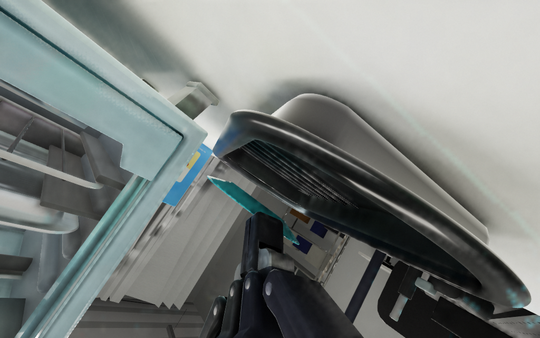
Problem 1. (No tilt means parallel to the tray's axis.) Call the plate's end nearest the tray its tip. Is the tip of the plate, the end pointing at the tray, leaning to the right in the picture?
Yes
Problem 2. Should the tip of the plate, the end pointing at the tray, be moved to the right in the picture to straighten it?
No
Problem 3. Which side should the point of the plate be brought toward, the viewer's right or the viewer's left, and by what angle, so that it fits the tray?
The viewer's left, 5°
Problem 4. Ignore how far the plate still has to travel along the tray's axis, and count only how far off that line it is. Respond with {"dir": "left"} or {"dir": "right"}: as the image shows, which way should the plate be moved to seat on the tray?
{"dir": "right"}
